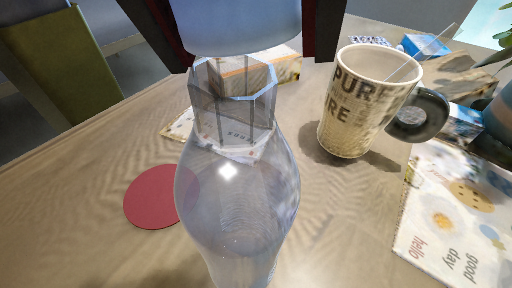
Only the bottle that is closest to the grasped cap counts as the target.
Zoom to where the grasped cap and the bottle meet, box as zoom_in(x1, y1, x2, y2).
zoom_in(140, 0, 340, 200)
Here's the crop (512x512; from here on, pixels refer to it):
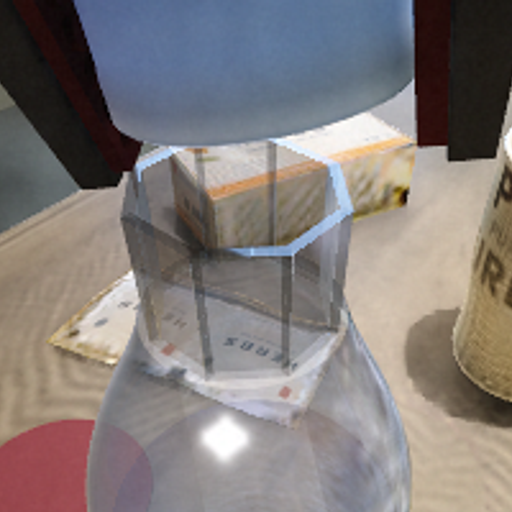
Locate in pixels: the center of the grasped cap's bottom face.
x=265, y=93
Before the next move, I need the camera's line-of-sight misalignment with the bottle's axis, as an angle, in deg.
59
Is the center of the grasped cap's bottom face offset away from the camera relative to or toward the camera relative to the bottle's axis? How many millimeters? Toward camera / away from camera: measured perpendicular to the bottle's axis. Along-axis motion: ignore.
3 mm away
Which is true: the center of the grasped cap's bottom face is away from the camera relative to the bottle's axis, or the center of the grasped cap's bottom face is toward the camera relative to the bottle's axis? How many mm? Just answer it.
3 mm away
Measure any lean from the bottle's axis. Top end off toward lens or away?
away
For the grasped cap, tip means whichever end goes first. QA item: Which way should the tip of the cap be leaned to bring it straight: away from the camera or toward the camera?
The tip should be leaned 8° away from the camera.
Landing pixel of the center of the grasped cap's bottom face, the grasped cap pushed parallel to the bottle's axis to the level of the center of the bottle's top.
x=266, y=172
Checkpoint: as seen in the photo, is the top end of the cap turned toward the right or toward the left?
left
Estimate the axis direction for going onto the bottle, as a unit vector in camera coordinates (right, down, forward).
[-0.03, 0.66, 0.75]
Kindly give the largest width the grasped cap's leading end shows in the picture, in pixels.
310
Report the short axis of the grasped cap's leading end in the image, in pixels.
87
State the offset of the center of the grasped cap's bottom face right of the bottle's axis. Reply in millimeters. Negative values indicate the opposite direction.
3
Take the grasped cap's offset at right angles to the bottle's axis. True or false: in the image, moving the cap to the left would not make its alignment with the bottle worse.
True
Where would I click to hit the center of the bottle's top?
x=237, y=188
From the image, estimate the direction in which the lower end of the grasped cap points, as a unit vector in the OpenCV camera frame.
[0.15, 0.75, 0.65]
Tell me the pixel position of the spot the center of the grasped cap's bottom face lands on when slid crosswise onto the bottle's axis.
x=233, y=108
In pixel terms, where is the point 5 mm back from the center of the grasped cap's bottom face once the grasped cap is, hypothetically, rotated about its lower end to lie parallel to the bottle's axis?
x=265, y=41
